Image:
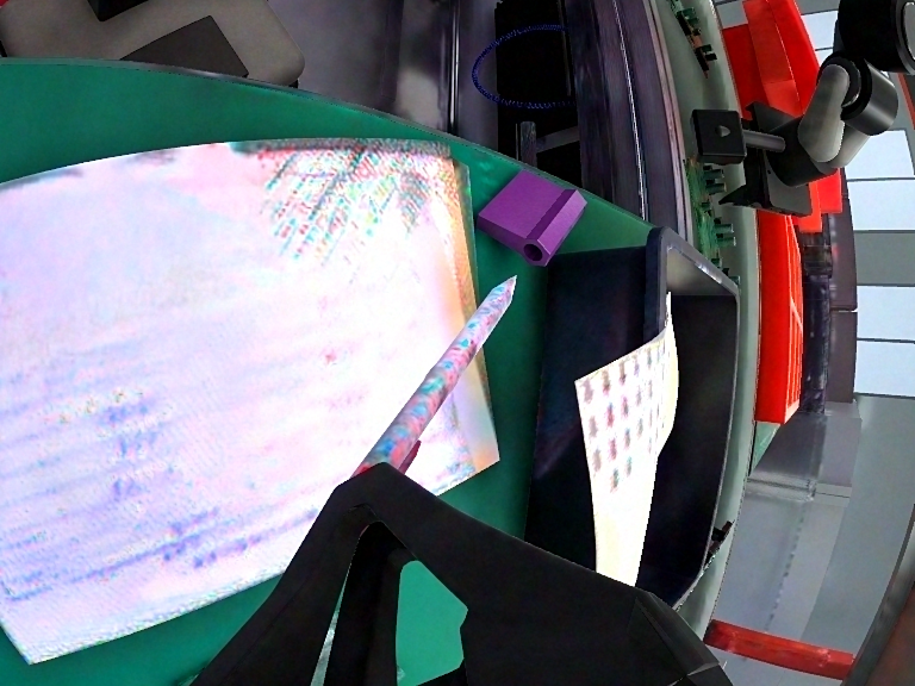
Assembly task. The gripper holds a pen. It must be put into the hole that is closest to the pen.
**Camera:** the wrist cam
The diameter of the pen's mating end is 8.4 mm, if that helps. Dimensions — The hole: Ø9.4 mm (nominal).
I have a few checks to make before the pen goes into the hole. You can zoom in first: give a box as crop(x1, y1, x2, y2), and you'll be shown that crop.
crop(460, 200, 600, 340)
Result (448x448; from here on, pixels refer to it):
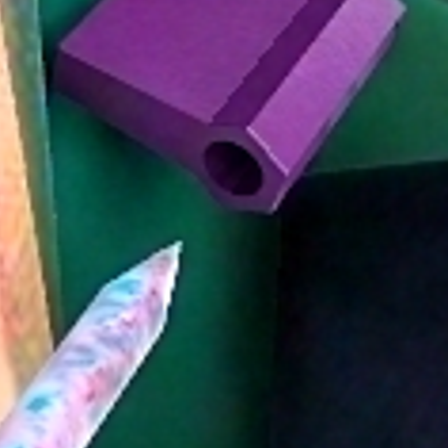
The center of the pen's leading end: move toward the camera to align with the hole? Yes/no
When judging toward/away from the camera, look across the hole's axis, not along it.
No
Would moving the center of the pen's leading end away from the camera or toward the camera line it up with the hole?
Away
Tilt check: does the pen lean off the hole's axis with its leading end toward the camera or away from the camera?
Away
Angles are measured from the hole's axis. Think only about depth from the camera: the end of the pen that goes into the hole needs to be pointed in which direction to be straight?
Toward the camera
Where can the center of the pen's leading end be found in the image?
(178, 243)
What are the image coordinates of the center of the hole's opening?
(233, 168)
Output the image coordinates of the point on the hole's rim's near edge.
(247, 150)
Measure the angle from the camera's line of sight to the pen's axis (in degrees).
35.8°
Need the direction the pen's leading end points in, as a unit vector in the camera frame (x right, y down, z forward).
[0.44, -0.59, 0.67]
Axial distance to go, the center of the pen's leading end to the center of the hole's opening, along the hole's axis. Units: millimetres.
21.8 mm
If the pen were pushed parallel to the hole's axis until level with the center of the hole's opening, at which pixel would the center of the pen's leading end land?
(254, 142)
